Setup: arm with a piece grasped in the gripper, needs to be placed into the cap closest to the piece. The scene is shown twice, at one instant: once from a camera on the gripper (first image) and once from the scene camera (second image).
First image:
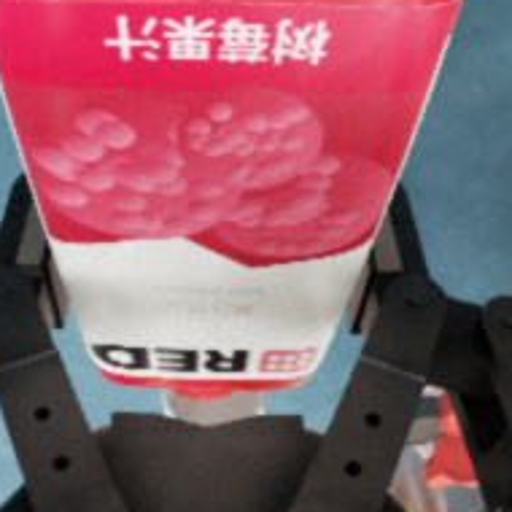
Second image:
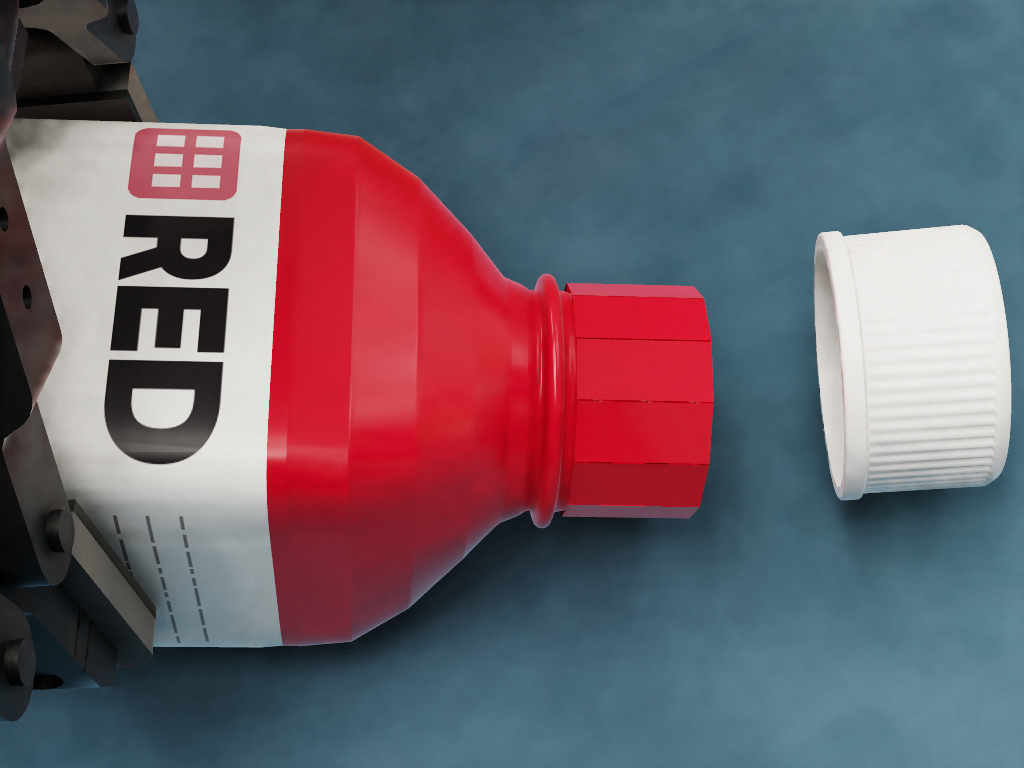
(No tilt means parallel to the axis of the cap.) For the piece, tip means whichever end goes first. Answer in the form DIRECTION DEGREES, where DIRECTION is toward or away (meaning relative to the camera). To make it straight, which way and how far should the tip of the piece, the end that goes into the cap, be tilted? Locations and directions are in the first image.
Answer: toward 11
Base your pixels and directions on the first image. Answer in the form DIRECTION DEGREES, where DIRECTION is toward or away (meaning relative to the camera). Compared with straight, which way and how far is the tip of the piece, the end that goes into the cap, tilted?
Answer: away 11
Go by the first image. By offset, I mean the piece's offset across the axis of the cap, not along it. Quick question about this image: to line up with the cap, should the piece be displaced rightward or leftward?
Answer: It should be displaced rightward.
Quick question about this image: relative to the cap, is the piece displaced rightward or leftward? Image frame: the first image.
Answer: It's displaced leftward.
